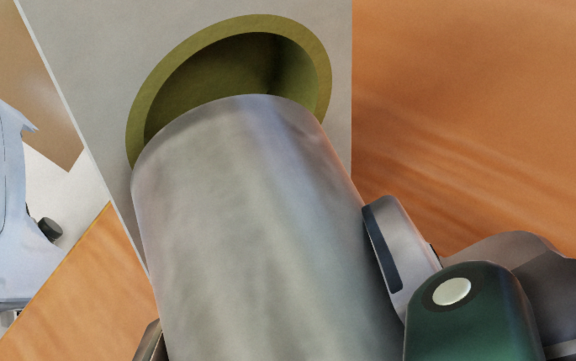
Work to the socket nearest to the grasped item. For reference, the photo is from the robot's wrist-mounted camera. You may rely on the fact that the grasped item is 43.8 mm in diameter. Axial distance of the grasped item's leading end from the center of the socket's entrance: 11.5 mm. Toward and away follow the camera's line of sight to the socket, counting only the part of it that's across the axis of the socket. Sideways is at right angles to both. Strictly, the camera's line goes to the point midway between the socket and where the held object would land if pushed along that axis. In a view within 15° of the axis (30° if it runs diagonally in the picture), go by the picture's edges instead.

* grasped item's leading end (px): [231, 172]
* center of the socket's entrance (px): [236, 120]
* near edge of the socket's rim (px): [192, 55]
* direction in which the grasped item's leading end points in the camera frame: [-0.32, -0.70, 0.64]
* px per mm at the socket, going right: 4.3
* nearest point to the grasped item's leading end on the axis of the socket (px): [259, 149]
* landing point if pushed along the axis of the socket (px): [210, 141]
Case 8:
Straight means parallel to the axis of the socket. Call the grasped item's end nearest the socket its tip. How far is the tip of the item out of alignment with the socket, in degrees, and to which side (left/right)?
10 degrees, right
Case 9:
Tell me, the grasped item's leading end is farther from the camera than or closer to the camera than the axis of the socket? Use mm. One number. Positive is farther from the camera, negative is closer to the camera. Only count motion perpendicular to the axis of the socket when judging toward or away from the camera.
+0.7
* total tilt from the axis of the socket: 10°
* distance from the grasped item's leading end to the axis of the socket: 7.9 mm
